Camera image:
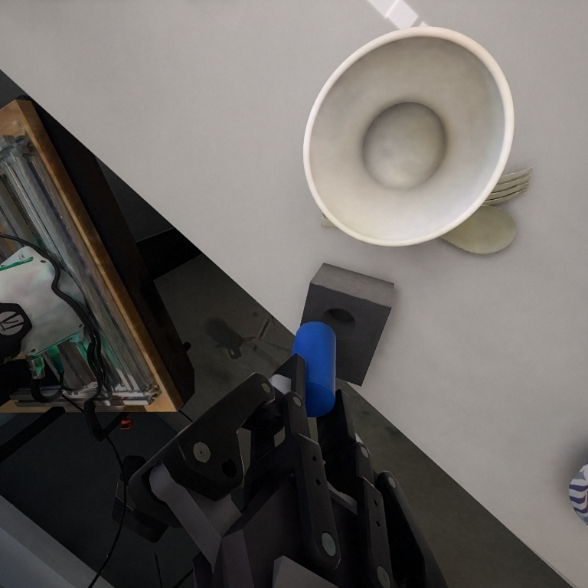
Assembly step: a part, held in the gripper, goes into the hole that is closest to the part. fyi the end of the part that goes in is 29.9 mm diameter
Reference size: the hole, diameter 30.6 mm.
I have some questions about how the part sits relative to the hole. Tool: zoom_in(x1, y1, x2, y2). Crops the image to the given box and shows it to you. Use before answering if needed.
zoom_in(240, 260, 430, 450)
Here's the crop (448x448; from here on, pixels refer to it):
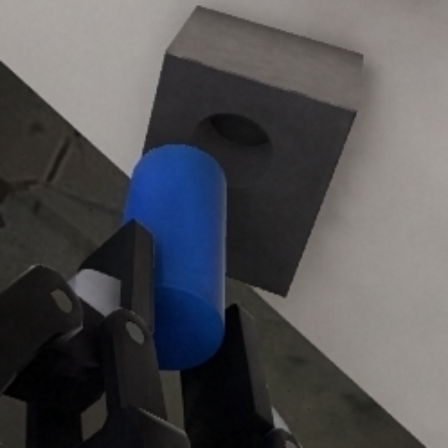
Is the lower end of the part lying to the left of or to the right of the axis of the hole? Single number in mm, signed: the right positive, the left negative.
-11.6
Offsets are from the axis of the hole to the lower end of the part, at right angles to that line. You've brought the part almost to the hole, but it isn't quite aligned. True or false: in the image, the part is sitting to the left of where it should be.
True
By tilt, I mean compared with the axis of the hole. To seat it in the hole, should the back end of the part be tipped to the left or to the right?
left
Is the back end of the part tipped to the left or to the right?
right
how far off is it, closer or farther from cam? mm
closer, 3.2 mm
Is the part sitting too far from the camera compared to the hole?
No
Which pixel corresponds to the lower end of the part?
(178, 183)
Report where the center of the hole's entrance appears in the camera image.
(230, 151)
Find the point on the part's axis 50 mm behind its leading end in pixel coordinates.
(167, 302)
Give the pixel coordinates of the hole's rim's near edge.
(245, 116)
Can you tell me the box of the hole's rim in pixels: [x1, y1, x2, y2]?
[188, 112, 274, 188]
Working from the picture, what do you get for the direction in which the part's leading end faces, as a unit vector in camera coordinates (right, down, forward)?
[0.12, -0.49, 0.87]
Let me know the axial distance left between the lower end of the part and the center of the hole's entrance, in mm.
34.8 mm
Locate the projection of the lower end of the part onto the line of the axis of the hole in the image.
(209, 206)
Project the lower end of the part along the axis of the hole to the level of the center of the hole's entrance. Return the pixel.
(203, 131)
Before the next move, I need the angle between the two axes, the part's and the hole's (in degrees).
12°
